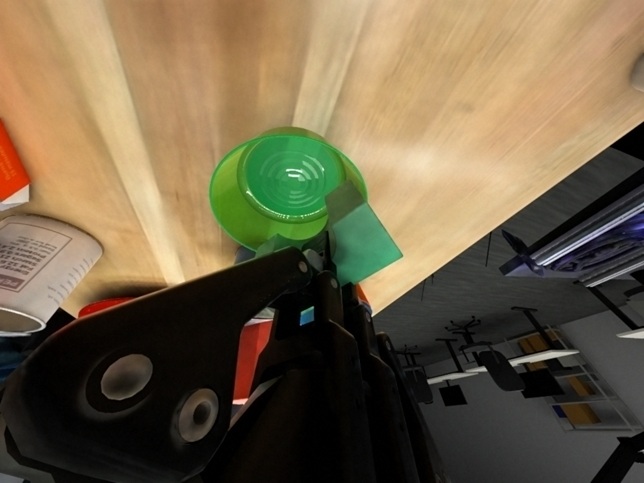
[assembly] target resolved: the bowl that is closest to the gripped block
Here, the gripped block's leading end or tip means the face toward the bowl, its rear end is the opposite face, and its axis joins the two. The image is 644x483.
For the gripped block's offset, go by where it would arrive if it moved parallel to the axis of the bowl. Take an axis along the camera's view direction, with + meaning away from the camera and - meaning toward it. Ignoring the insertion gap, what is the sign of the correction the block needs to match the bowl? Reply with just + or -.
+
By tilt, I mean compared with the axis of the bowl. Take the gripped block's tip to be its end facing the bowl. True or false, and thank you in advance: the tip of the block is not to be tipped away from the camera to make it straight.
True
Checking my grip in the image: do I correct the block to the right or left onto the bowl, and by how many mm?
Left, 18.0 mm
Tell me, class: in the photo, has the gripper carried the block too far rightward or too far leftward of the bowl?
It has carried it too far rightward.
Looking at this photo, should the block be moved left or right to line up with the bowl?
It should be moved left.
